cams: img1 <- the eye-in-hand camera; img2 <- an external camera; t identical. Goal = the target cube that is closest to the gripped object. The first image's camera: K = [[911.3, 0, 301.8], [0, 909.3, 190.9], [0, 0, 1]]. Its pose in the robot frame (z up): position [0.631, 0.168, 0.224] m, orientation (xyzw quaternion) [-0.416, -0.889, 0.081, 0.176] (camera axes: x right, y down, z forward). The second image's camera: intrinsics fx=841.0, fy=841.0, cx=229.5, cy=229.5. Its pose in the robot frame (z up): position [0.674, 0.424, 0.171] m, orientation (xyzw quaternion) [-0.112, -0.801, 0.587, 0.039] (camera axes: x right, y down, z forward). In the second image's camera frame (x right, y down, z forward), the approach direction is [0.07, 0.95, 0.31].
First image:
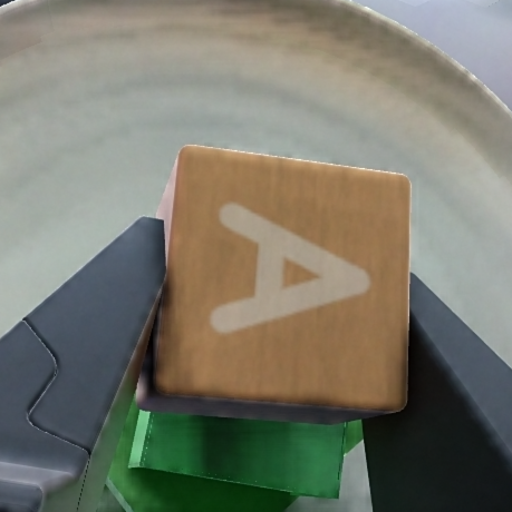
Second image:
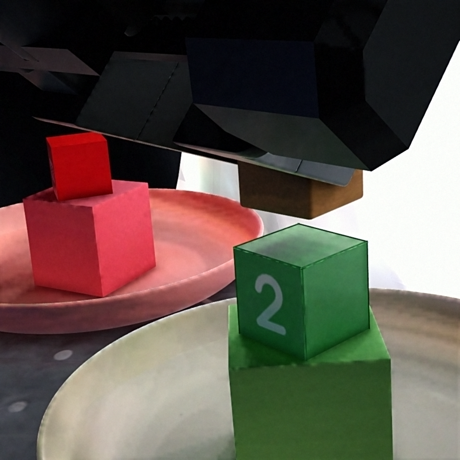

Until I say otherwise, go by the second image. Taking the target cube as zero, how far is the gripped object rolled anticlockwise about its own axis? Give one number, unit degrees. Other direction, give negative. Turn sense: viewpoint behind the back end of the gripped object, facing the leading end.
+6
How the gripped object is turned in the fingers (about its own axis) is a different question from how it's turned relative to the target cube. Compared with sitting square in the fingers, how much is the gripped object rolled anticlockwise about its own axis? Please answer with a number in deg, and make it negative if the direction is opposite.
+5
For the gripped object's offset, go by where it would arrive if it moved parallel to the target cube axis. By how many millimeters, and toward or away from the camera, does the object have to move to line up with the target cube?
9 mm toward the camera.
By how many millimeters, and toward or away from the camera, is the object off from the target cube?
9 mm away from the camera.
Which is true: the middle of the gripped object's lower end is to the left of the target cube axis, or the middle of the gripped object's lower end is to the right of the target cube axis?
Right
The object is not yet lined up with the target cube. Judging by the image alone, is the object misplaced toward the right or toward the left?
Toward the right
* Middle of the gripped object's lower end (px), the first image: (246, 316)
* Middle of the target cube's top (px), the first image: (258, 380)
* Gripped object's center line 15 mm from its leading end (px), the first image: (267, 296)
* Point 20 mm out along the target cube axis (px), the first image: (287, 365)
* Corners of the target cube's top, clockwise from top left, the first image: (179, 263), (365, 302), (339, 500), (137, 466)
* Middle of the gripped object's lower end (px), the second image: (302, 203)
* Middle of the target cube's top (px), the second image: (300, 244)
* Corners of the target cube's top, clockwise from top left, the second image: (231, 247), (298, 223), (369, 241), (301, 269)
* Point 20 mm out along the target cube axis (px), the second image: (297, 183)
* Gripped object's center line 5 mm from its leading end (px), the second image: (301, 188)
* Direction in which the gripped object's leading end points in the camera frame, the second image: [0.06, 0.95, 0.31]
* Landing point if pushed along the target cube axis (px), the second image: (303, 235)
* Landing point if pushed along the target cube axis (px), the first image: (232, 327)
